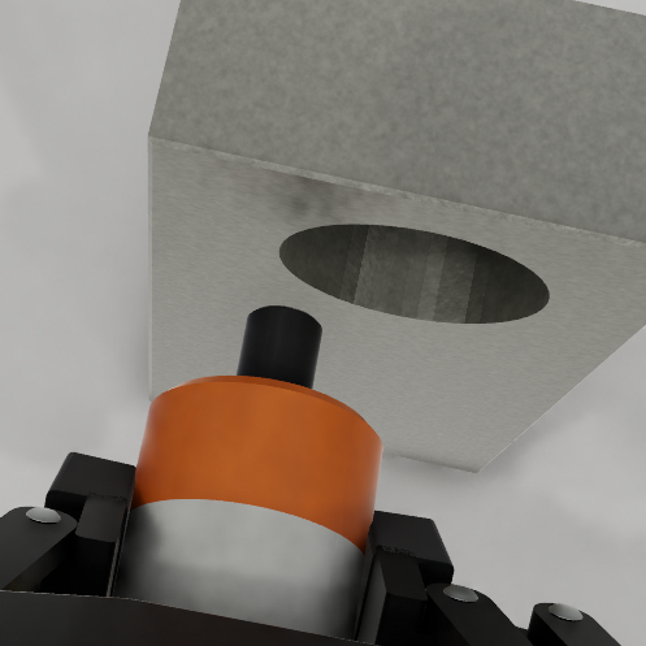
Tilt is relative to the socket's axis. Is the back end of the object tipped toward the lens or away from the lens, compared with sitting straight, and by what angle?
Toward the lens, 10°

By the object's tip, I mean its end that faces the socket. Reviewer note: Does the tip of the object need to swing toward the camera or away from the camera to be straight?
The tip needs to swing 10° toward the camera.

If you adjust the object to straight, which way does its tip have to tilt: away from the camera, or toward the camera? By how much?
Toward the camera, 10 degrees

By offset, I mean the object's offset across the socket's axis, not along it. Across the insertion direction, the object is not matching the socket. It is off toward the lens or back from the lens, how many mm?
Toward the lens, 2 mm.

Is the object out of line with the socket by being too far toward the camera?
Yes

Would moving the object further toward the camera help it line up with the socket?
No

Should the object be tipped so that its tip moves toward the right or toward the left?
Its tip should move toward the right.

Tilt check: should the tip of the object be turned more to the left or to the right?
right

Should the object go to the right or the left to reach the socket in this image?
The right

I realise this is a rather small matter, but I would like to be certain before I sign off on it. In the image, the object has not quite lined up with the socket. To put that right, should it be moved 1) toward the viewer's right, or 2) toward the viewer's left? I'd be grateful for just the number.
1

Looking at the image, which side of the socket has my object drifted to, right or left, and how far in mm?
Left, 14 mm
